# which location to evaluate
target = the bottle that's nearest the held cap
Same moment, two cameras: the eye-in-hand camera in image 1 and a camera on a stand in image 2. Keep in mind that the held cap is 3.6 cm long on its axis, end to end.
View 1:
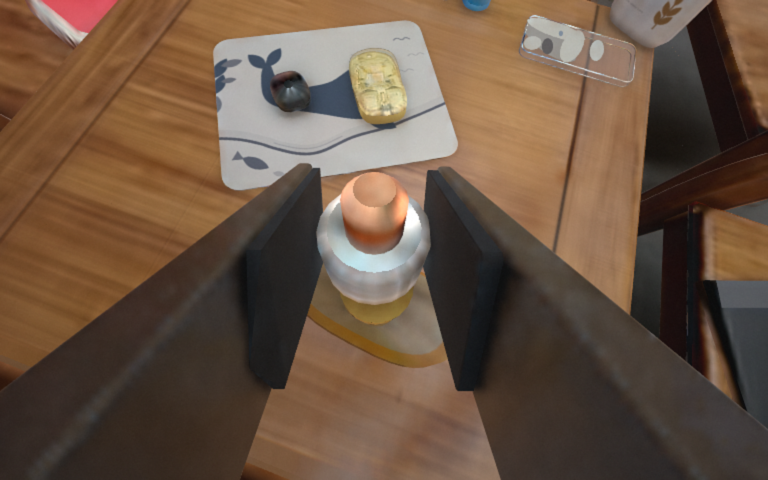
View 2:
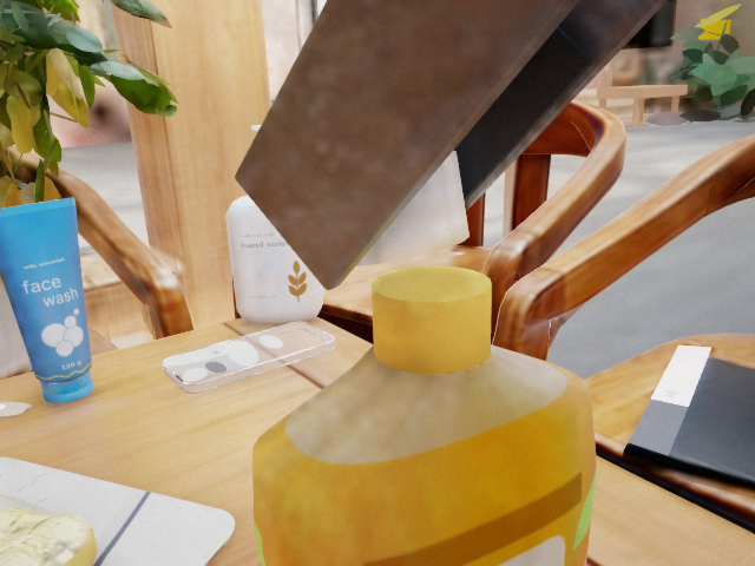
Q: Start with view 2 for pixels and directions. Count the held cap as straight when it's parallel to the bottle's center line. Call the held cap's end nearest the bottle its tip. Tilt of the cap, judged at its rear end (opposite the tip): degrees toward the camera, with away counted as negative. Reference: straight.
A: -4.1°
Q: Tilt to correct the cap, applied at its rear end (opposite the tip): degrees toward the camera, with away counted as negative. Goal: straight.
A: 4.1°
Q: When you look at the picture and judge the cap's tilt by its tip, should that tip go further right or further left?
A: The tip should go further left.
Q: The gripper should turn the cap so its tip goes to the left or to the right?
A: So the tip goes to the left.
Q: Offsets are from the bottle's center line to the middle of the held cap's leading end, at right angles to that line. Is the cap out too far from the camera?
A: Yes
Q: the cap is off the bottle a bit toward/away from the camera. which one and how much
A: away, 3.1 mm
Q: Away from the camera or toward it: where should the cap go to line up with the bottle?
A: Toward it
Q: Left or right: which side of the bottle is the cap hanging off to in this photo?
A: left
